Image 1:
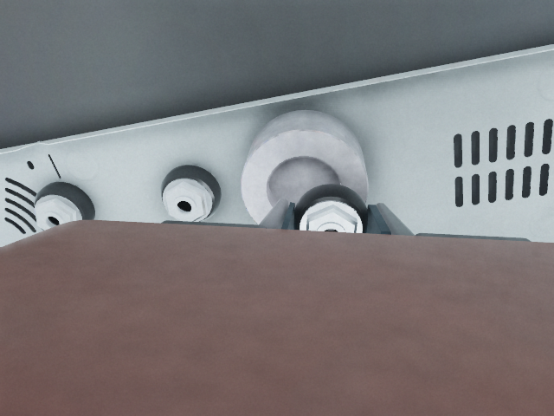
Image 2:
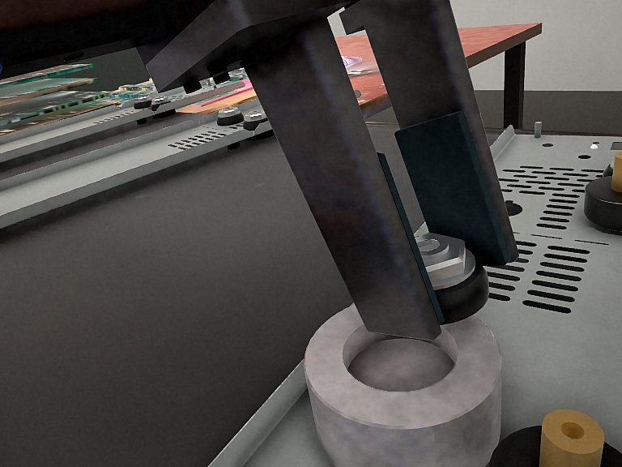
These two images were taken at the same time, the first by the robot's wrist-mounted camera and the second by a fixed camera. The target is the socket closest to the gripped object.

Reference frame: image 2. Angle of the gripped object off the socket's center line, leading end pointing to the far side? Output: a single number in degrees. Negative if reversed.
-1
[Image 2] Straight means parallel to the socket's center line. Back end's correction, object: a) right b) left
a
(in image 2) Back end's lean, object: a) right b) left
b
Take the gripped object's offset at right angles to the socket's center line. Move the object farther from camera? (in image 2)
No
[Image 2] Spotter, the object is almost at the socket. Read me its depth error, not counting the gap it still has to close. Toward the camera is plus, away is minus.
-6 mm
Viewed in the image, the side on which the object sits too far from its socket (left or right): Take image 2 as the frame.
Right
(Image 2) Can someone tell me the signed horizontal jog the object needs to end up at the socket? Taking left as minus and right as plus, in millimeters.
-10 mm
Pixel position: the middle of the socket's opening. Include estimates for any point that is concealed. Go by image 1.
(303, 190)
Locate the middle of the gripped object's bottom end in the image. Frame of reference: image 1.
(330, 217)
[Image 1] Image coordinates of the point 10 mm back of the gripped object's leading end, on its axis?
(330, 230)
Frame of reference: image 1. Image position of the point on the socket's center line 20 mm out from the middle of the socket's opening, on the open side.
(302, 214)
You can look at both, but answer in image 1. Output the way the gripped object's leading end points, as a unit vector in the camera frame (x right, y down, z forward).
[0.10, -0.45, 0.89]
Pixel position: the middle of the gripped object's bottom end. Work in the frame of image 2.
(432, 292)
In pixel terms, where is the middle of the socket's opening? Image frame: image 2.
(398, 349)
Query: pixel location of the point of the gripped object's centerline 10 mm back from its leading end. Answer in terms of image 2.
(428, 261)
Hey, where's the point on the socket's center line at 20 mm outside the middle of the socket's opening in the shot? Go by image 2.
(393, 290)
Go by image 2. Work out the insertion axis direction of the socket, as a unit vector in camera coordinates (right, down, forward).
[0.15, 0.88, 0.44]
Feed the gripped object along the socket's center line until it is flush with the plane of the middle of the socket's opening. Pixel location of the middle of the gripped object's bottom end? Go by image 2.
(434, 334)
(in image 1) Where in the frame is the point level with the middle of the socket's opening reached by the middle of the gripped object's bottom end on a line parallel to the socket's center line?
(329, 200)
